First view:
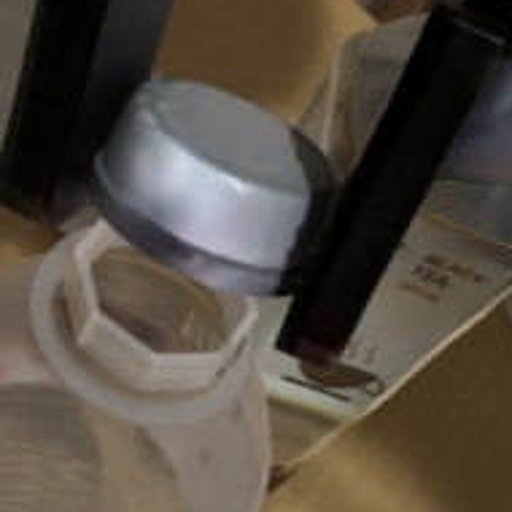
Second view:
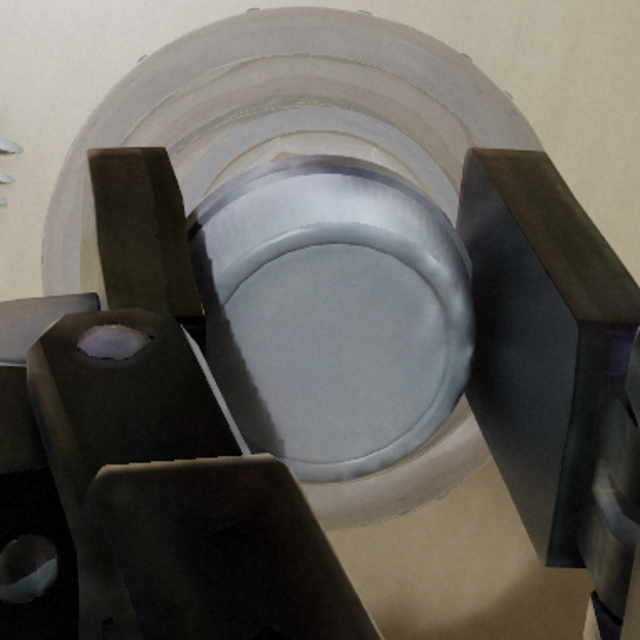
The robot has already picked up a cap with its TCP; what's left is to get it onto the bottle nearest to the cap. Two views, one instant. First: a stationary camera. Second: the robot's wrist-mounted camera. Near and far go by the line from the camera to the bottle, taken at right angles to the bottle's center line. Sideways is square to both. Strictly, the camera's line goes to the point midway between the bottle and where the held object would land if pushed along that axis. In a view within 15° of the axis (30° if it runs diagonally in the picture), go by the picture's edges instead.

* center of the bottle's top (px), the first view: (170, 280)
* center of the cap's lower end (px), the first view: (207, 223)
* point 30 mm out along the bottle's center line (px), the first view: (263, 106)
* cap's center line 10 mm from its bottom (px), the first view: (237, 146)
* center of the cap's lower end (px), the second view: (311, 306)
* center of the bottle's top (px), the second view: (314, 258)
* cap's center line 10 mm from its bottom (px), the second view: (326, 350)
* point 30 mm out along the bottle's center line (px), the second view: (318, 252)
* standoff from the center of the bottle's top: 7 mm
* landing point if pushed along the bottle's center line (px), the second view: (310, 305)
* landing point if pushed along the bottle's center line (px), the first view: (187, 258)

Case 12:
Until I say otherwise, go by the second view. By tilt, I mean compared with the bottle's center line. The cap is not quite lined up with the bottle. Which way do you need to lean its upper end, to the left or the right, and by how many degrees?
To the left, 7.1°

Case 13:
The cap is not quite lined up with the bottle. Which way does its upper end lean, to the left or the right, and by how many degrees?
To the right, 7.1°

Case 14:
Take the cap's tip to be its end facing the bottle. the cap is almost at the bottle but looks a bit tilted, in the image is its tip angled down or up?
its tip is angled up.

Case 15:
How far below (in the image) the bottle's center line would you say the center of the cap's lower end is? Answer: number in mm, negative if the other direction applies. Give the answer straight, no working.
5

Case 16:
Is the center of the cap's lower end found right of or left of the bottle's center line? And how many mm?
0 mm
